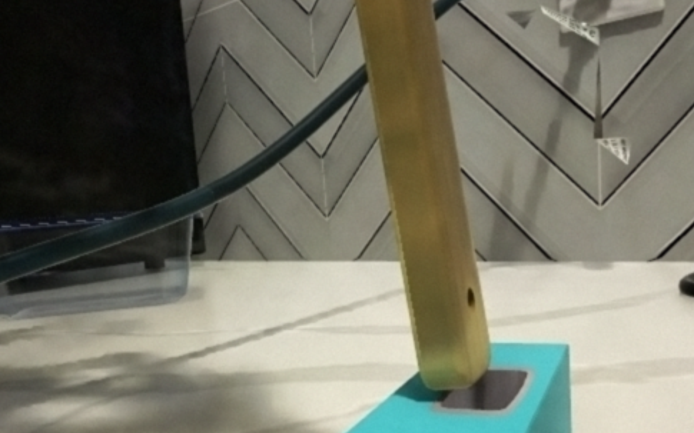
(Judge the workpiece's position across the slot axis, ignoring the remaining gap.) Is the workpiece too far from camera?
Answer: Yes

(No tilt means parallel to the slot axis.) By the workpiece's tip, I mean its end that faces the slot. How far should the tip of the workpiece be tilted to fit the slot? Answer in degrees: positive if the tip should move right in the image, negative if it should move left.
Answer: -6°

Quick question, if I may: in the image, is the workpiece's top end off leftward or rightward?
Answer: It is off 6° leftward.

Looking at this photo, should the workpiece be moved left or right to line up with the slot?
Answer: It should be moved right.

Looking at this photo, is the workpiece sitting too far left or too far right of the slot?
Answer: It's sitting too far left.

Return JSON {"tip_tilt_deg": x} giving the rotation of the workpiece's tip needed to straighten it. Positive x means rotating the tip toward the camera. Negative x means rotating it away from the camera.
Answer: {"tip_tilt_deg": -2}

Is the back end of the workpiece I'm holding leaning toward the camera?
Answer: No.

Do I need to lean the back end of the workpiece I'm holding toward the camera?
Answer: Yes.
